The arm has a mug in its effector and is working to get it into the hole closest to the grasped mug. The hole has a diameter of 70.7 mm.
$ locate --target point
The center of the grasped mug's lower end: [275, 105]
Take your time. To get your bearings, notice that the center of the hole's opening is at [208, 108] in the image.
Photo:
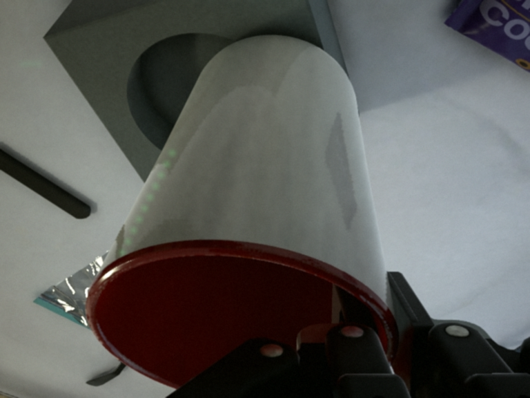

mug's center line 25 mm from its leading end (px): [269, 144]
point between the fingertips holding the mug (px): [365, 301]
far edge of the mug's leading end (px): [259, 160]
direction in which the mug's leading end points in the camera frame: [0.10, -0.73, 0.68]
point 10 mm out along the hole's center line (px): [203, 123]
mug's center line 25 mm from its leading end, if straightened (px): [269, 143]
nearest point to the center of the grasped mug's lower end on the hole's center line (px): [207, 111]
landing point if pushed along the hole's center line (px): [275, 102]
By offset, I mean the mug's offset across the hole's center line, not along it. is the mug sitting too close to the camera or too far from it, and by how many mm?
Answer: too close to the camera, 11.3 mm
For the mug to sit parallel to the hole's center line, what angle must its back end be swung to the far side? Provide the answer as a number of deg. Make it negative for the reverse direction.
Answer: -1
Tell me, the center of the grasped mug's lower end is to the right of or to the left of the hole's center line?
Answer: right
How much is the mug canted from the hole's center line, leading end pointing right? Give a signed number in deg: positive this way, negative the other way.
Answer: 0
